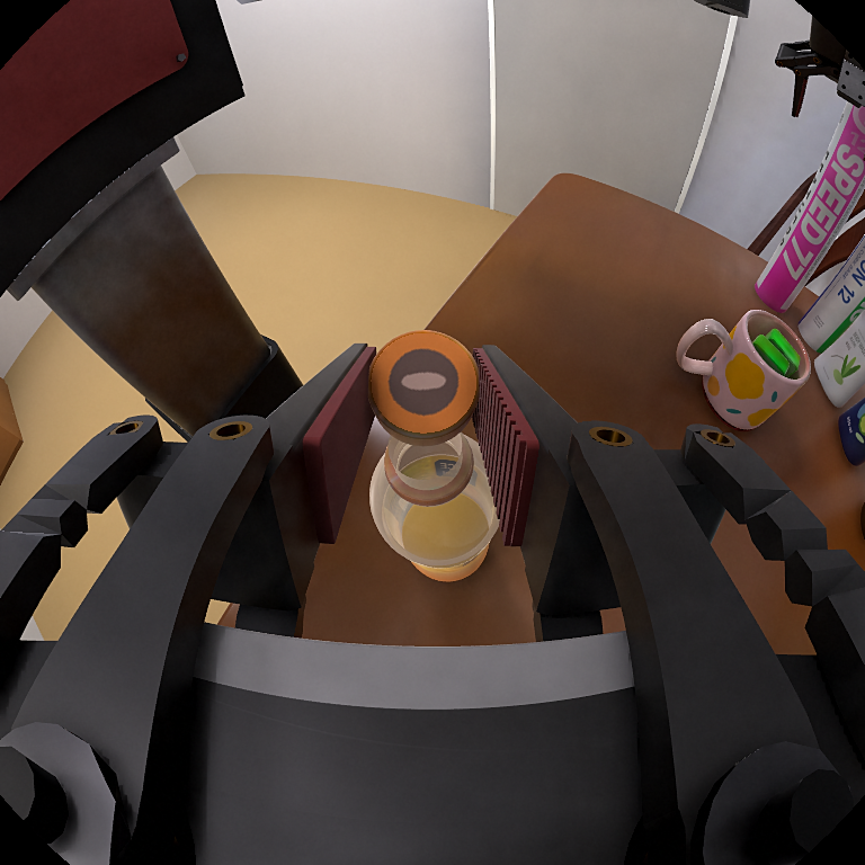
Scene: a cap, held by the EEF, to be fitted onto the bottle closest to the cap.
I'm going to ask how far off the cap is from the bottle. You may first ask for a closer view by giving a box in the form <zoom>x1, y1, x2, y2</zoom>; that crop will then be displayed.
<zoom>280, 280, 530, 530</zoom>
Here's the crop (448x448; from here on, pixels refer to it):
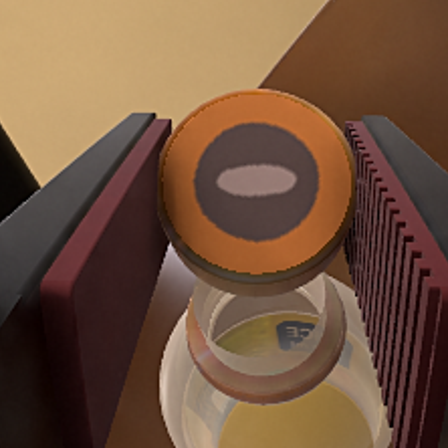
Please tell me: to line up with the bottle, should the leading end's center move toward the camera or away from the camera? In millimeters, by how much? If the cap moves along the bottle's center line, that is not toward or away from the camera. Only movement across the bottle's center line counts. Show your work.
Leading end at (257, 204), bottle at (263, 316)
Gap along the axis ≈ 32.6 mm
Pushed straight on, it lands at (271, 284)
Its miss has a component of 29.7 px away from the camera
Scale that way ≈ 4.32 px/mm
Offset = 29.7 / 4.32 = 6.9 mm
So: 6.9 mm toward
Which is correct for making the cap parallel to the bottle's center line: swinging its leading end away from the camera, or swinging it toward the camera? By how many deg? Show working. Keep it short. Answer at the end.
Leading end at (257, 204)
10 mm back along its center line: (256, 187)
If it were straight, that would be at (251, 171)
The difference has a component of 14.9 px toward the camera
At about 5.19 px/mm, that's 14.9 / 5.19 = 2.9 mm
Its top leans asin(2.9 / 10) = 17° that way, so its leading end points away from the camera
So: 17° toward
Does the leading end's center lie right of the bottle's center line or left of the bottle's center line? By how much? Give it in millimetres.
3.0 mm right
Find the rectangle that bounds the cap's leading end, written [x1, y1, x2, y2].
[163, 117, 350, 297]
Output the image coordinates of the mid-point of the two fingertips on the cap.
(257, 178)
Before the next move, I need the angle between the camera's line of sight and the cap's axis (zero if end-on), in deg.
16
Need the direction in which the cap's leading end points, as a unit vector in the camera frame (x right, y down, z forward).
[-0.02, 0.17, 0.98]
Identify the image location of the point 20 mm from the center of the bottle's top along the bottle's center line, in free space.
(254, 274)
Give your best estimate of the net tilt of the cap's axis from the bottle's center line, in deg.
17
